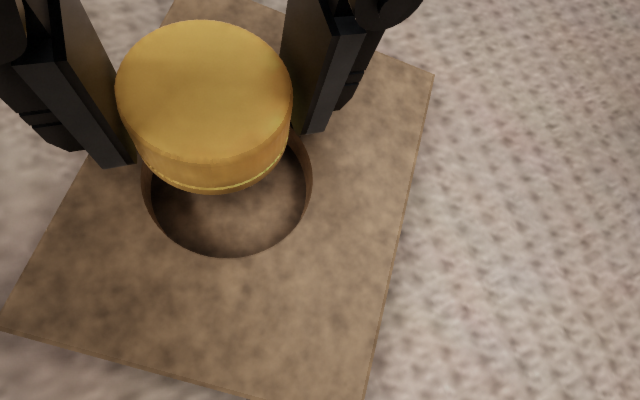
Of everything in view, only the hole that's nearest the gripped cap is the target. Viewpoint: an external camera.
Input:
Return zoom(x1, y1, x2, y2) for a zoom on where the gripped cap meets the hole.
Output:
zoom(10, 0, 400, 390)
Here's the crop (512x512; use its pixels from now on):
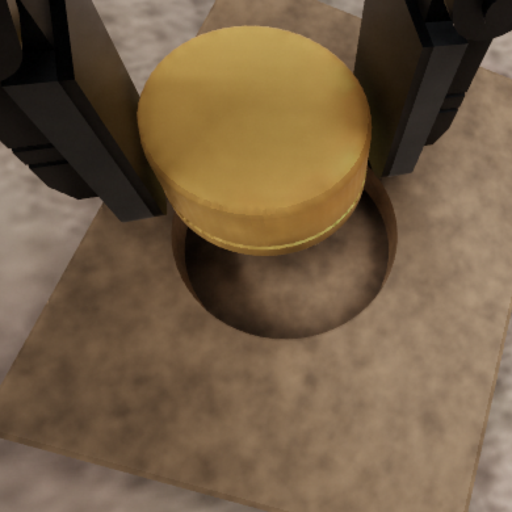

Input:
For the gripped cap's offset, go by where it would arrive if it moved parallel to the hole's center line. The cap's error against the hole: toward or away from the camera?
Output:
Away

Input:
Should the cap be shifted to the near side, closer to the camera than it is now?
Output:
Yes

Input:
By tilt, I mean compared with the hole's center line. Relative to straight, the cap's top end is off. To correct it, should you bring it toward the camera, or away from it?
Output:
toward

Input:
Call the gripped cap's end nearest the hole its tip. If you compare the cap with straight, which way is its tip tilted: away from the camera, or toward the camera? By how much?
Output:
Toward the camera, 4 degrees
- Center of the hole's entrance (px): (290, 229)
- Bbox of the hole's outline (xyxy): [172, 132, 397, 339]
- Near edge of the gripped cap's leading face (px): (278, 255)
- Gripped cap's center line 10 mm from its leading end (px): (263, 137)
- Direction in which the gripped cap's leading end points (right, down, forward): [-0.18, 0.34, 0.92]
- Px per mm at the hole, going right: 4.9
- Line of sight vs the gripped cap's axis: 32°
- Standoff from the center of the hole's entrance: 3.6 mm
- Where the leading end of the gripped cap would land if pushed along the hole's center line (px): (269, 173)
